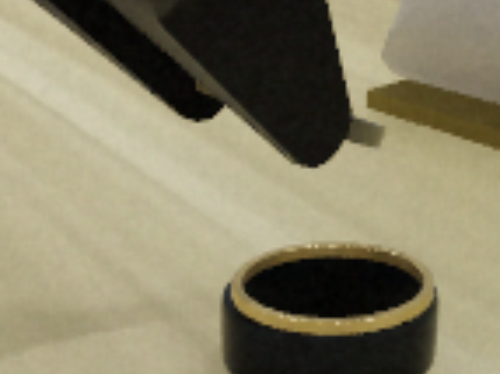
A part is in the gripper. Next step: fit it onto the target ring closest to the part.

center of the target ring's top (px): (332, 278)
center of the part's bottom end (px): (286, 119)
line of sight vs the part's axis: 88 degrees
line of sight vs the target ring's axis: 67 degrees
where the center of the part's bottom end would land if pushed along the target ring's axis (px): (286, 241)
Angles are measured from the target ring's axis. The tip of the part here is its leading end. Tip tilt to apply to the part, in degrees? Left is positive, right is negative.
-20°
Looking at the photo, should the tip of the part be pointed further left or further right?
It should be pointed further right.
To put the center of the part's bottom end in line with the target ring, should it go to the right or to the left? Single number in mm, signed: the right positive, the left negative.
5.0
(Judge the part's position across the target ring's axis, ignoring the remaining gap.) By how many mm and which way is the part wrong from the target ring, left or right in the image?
5.0 mm left
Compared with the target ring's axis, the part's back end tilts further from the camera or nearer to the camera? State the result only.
further
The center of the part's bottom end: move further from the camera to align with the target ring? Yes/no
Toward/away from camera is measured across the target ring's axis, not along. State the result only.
no
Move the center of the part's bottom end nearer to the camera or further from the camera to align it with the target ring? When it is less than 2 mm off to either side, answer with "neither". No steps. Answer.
nearer
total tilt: 25 degrees
